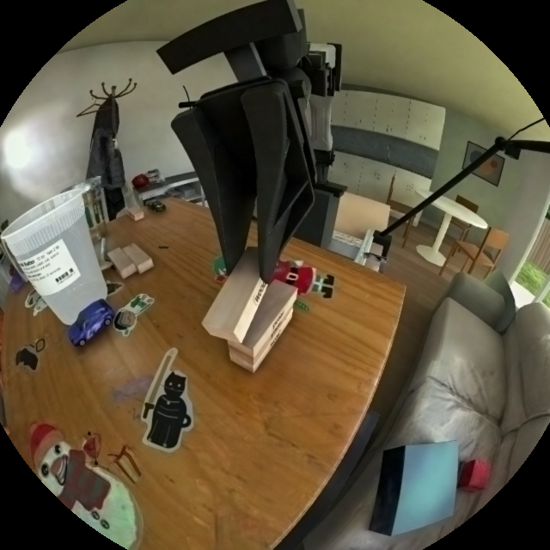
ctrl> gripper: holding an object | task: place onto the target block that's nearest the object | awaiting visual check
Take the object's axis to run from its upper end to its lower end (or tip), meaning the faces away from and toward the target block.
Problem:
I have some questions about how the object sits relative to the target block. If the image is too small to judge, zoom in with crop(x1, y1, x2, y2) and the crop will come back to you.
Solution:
crop(140, 200, 330, 390)
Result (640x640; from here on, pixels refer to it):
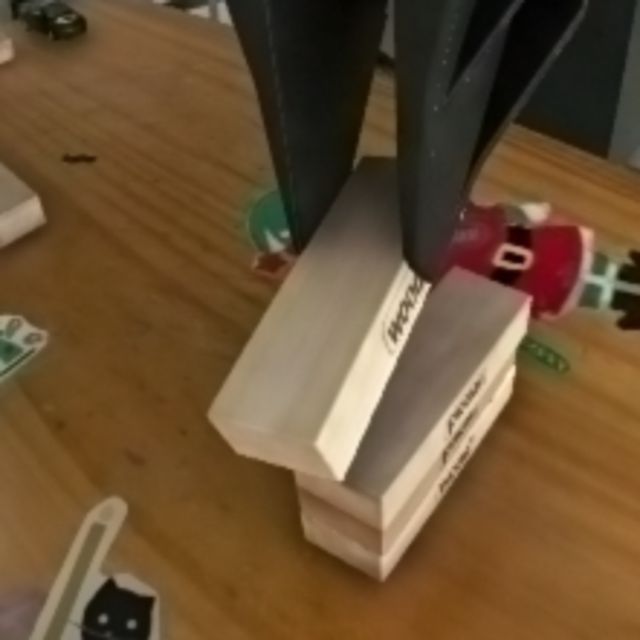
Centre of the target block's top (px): [423, 364]
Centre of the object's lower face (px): [361, 319]
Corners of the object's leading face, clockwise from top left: [377, 198], [468, 205], [342, 484], [235, 454]
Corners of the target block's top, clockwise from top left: [453, 262], [535, 294], [382, 502], [285, 448]
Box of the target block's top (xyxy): [285, 262, 535, 502]
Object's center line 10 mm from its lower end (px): [347, 288]
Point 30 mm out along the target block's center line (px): [427, 268]
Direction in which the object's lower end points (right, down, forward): [0.19, 0.70, 0.69]
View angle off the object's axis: 44°
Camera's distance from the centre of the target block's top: 17.5 cm
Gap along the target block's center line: 21 mm
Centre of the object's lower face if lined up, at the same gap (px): [426, 300]
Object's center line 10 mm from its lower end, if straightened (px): [360, 283]
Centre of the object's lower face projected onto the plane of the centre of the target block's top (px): [364, 382]

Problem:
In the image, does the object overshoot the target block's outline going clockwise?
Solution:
No.

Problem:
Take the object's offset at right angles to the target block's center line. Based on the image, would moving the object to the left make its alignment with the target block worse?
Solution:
Yes

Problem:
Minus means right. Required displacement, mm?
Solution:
-14 mm

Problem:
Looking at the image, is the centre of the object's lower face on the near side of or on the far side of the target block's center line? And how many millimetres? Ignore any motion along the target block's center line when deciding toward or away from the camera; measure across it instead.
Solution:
Near side, 6 mm

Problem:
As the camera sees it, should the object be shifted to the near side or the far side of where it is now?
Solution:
the far side

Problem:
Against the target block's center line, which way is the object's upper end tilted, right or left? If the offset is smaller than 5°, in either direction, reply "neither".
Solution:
Left

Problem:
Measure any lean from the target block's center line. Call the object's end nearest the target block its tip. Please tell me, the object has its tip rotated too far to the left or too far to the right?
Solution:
Too far to the right.

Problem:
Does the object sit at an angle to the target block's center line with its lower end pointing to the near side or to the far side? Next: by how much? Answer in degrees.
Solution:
Far side, 6°
